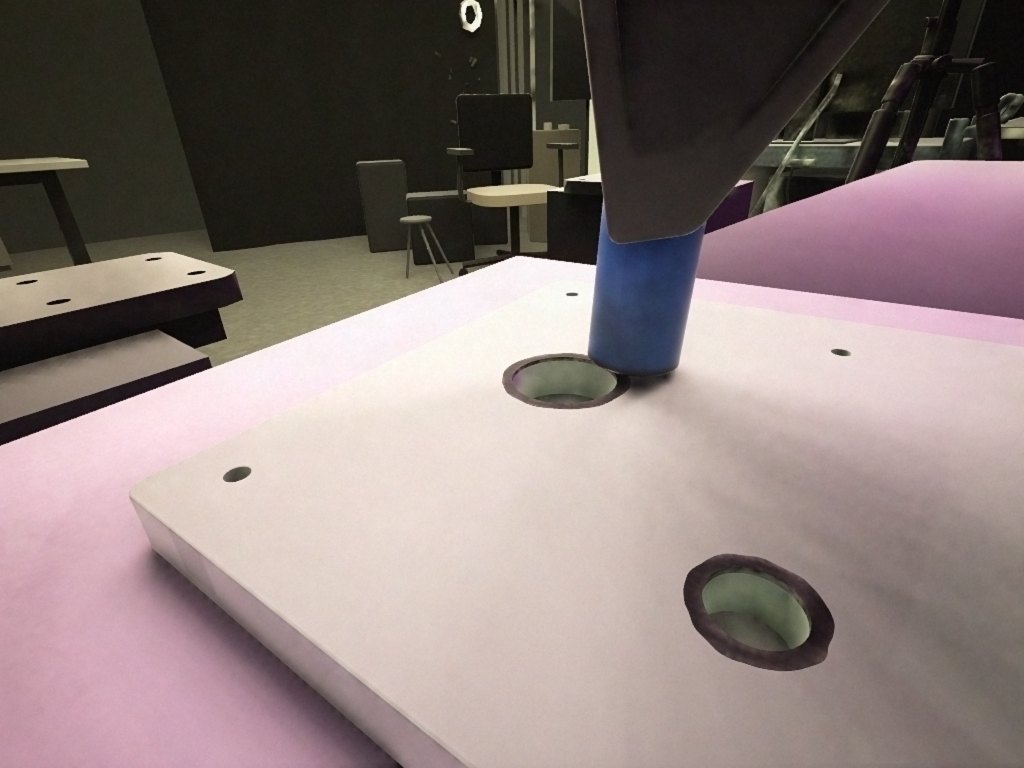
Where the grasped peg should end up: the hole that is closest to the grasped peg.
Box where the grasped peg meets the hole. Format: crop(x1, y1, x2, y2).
crop(540, 130, 890, 480)
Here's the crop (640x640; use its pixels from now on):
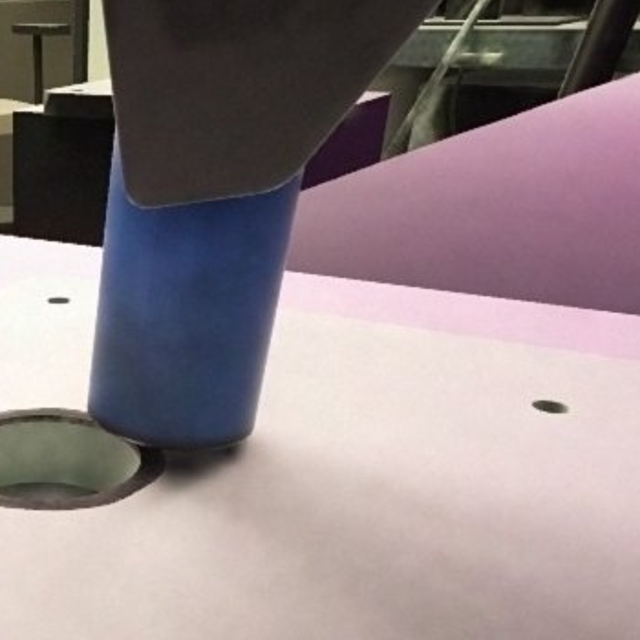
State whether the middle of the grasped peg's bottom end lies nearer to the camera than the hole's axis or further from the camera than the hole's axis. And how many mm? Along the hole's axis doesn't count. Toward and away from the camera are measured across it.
5.5 mm further
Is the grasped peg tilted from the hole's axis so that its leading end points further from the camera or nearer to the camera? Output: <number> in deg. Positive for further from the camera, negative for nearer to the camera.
-1
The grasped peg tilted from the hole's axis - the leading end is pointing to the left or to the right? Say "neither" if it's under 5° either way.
neither
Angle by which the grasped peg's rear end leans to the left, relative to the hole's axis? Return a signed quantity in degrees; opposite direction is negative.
-4
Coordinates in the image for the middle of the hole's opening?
[43, 453]
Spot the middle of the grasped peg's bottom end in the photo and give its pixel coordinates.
[168, 418]
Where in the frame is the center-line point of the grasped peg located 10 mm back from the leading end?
[183, 319]
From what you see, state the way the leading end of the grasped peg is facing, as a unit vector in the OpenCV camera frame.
[-0.03, 0.89, 0.45]
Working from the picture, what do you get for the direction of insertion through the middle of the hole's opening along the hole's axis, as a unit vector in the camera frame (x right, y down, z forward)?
[0.03, 0.89, 0.45]
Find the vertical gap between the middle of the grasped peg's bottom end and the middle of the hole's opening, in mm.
1.7
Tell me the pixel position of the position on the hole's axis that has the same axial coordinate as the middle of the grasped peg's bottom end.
[44, 437]
